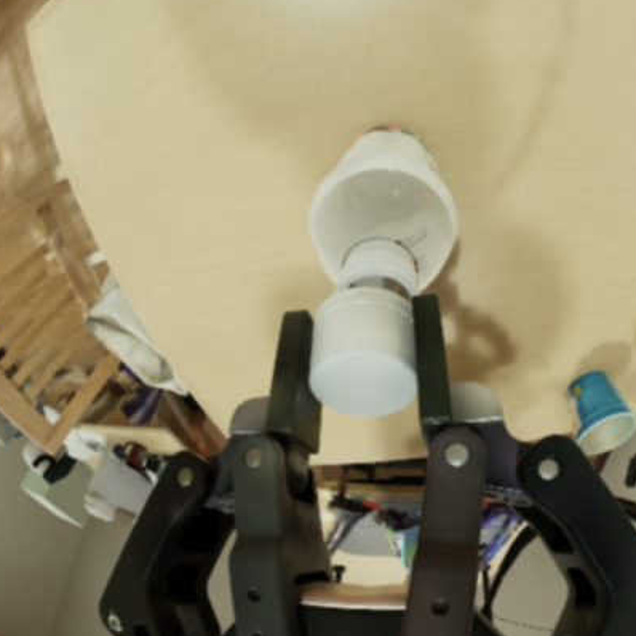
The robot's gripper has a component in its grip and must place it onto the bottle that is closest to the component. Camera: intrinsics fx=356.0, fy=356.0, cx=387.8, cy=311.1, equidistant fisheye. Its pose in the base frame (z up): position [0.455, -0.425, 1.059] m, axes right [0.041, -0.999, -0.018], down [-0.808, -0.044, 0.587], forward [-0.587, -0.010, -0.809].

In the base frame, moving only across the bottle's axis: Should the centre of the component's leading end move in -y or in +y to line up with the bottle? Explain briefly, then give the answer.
Move right ≈ 2.1 mm, along [-0.06, -1.00, 0.00]
Move away from the camera ≈ -6.8 mm, along [-1.00, 0.06, 0.00]
y: 2.1 × -1.0 + -6.8 × 0.06 = -2.5 mm
Answer: -y

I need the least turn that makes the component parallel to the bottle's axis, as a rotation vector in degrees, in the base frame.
[-1, 6, 0]

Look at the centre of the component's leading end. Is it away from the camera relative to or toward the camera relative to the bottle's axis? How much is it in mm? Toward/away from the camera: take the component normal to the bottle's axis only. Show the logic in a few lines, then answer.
Leading end at (367, 328), bottle at (376, 306)
Gap along the axis ≈ 2.1 mm
Pushed straight on, it lands at (368, 323)
Its miss has a component of 17.8 px away from the camera
Scale that way ≈ 2.62 px/mm
Offset = 17.8 / 2.62 = 6.8 mm
Answer: Away, 6.8 mm

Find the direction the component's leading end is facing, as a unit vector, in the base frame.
[0.10, 0.02, -0.99]

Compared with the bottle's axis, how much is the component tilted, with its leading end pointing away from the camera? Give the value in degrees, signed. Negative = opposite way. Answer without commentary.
-6

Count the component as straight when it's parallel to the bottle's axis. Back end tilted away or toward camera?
away

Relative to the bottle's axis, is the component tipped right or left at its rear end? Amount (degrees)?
Right, 1°
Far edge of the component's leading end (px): (365, 362)
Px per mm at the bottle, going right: 3.3
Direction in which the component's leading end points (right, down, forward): [0.01, -0.67, 0.74]
